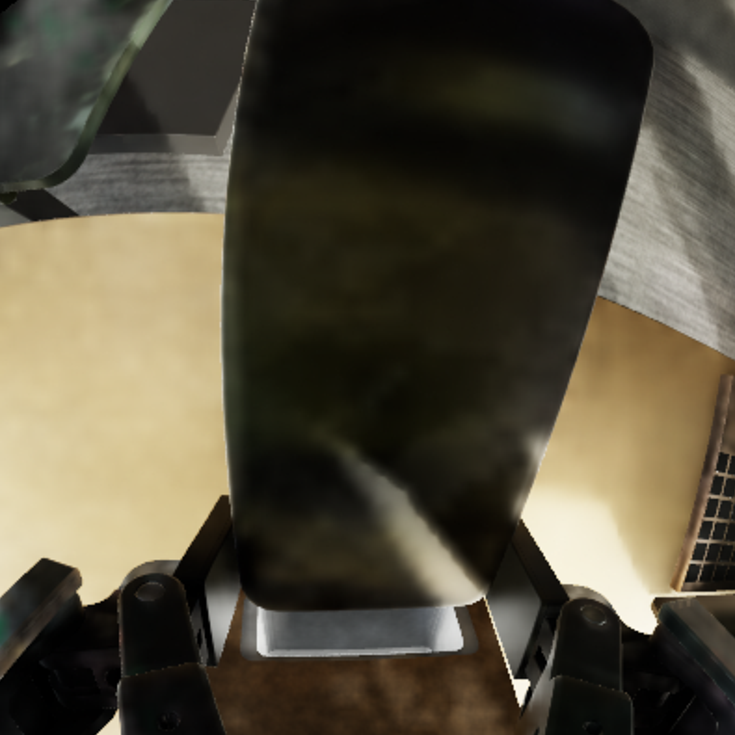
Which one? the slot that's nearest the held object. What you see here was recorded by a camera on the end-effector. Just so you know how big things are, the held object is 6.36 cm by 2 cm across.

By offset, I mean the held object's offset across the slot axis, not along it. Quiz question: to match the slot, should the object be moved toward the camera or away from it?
Away from it
